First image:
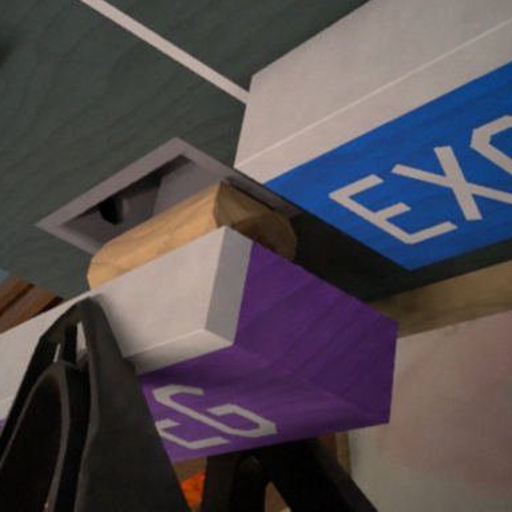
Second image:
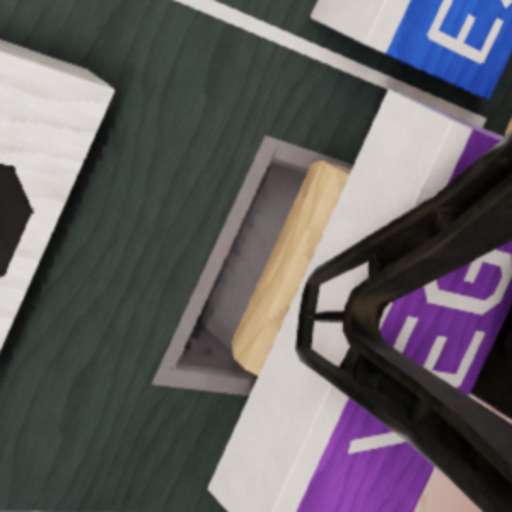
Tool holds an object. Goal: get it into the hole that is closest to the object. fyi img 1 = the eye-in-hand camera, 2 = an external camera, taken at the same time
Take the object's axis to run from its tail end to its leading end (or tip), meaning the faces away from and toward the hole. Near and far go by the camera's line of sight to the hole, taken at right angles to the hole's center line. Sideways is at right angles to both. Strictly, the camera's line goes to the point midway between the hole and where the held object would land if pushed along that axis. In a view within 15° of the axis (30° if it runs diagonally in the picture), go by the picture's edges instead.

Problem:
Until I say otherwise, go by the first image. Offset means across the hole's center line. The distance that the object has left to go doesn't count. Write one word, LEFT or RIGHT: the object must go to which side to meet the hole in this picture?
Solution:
LEFT

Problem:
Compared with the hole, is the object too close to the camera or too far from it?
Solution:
Too close

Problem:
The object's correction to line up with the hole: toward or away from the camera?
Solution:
Away

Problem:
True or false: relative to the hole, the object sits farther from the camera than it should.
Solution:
False
